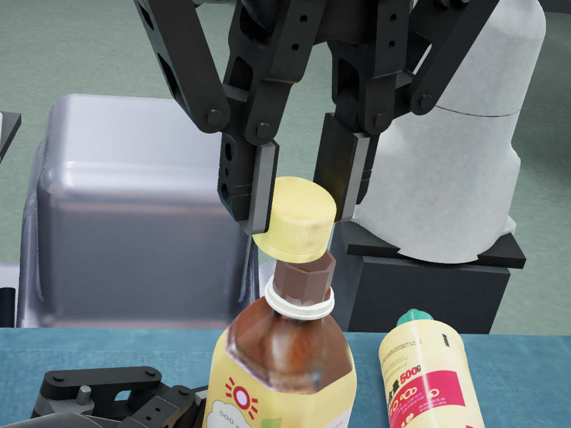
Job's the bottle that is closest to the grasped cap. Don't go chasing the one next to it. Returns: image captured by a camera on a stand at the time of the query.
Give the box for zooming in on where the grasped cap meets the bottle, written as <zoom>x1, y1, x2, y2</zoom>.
<zoom>170, 160, 400, 390</zoom>
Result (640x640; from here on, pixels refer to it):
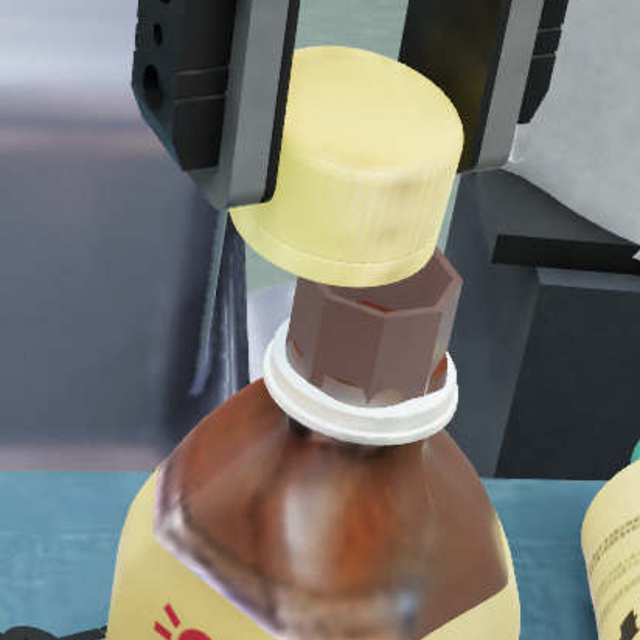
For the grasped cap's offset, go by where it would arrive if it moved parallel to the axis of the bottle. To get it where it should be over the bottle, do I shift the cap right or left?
right
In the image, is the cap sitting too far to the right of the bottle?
No
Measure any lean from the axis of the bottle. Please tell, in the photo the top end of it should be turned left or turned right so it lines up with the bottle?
left
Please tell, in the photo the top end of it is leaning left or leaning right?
right
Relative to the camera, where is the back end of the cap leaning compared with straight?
Toward the camera
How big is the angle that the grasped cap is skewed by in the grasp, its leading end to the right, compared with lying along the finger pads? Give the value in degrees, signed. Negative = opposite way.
-1
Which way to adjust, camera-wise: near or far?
Far.
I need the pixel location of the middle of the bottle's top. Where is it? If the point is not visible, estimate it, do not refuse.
(382, 270)
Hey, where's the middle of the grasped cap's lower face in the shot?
(333, 216)
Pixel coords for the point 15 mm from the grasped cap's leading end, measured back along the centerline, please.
(355, 131)
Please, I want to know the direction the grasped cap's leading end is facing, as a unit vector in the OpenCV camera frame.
[-0.19, 0.78, 0.59]
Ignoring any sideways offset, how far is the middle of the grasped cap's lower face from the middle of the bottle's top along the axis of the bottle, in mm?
18.5 mm
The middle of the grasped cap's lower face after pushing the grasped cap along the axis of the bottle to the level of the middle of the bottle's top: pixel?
(314, 324)
